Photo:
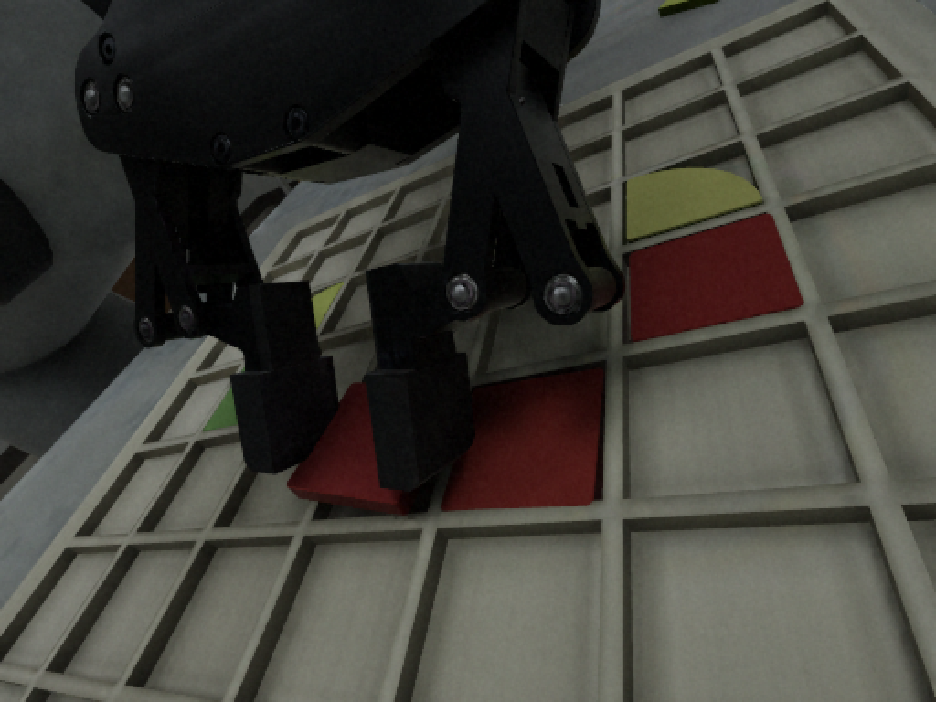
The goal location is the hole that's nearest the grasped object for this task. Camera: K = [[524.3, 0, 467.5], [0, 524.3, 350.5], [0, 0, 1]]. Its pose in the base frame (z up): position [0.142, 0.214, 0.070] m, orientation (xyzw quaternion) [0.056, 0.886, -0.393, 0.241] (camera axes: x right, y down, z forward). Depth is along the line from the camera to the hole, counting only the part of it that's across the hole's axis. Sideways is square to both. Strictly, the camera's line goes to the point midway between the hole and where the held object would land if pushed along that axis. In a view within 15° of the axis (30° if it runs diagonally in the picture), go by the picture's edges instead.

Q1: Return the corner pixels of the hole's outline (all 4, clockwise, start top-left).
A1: (358, 408), (461, 387), (427, 512), (310, 521)

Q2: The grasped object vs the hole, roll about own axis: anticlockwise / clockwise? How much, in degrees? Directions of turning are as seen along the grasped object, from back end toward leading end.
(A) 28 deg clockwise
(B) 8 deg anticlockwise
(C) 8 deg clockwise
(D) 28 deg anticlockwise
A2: C

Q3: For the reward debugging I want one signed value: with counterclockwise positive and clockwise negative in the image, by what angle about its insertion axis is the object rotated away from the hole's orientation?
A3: -8°

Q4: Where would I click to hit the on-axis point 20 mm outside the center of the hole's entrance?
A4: (321, 387)

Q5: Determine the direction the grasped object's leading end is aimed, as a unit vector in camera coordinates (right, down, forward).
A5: [0.36, 0.71, 0.60]

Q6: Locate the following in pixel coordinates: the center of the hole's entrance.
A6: (387, 452)

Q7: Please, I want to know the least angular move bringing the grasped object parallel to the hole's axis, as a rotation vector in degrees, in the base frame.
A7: [-1, 7, 0]

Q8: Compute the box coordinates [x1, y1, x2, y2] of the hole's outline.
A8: [310, 387, 461, 521]

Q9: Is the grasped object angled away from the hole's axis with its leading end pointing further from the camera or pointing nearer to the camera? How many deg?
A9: further, 4 deg

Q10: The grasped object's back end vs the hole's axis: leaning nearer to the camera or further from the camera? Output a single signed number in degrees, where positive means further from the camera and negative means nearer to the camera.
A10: -4

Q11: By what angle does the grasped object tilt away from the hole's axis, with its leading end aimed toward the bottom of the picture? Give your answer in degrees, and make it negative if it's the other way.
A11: +6

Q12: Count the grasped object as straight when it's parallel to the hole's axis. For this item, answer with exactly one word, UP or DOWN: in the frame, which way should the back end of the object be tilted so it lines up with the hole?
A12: DOWN

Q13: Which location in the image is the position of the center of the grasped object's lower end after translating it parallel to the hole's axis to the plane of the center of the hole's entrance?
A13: (387, 453)

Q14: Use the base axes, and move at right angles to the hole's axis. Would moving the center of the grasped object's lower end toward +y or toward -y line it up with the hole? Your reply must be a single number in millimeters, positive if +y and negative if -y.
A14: -0.1

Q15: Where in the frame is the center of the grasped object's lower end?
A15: (380, 446)
